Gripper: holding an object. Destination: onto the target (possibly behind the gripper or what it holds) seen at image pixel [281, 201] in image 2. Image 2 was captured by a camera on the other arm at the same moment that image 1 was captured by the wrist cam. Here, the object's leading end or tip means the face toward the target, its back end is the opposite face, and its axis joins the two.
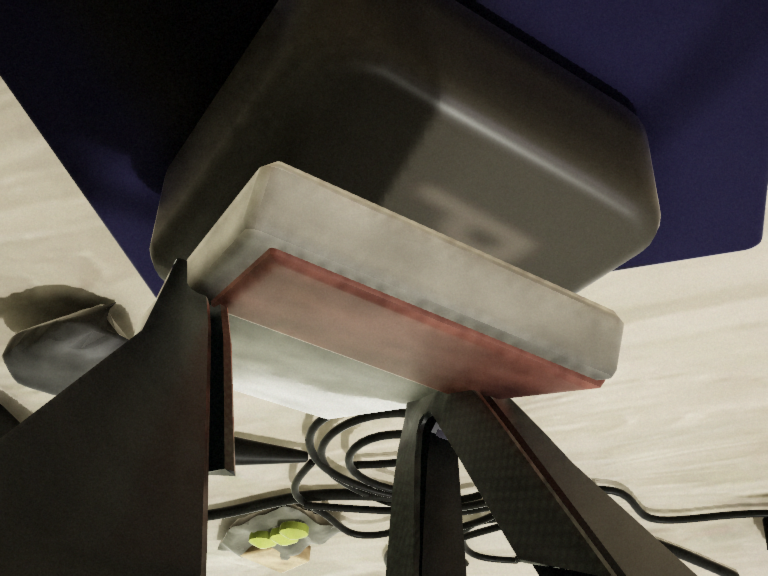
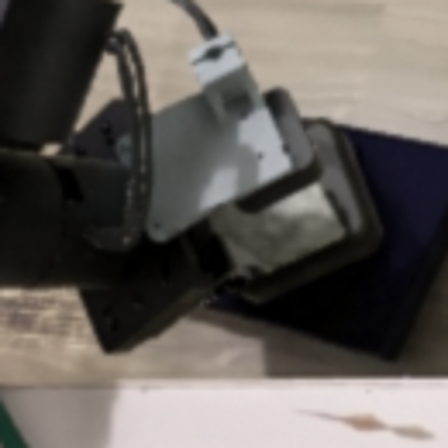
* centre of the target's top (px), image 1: (390, 255)
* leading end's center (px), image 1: (333, 312)
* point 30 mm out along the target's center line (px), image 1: (381, 382)
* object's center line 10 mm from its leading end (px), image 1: (317, 370)
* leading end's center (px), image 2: (239, 236)
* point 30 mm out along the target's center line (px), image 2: (263, 187)
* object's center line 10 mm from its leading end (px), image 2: (238, 229)
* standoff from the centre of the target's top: 33.2 mm
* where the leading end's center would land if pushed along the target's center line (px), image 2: (261, 250)
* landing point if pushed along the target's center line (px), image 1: (350, 160)
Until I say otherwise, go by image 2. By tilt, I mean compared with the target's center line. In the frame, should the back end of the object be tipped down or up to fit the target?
down
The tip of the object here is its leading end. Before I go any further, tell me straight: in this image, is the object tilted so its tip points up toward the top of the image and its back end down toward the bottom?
No
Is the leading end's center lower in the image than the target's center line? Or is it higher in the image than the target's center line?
lower
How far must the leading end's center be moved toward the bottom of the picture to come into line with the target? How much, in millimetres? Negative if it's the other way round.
-27.3
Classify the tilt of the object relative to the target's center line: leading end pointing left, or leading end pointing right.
left
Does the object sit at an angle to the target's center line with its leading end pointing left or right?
left
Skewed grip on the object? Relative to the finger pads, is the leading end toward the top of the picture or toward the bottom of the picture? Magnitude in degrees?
Unclear from this view: somewhere between 22° up and 24° down. I'd look again from closer, or from another side.
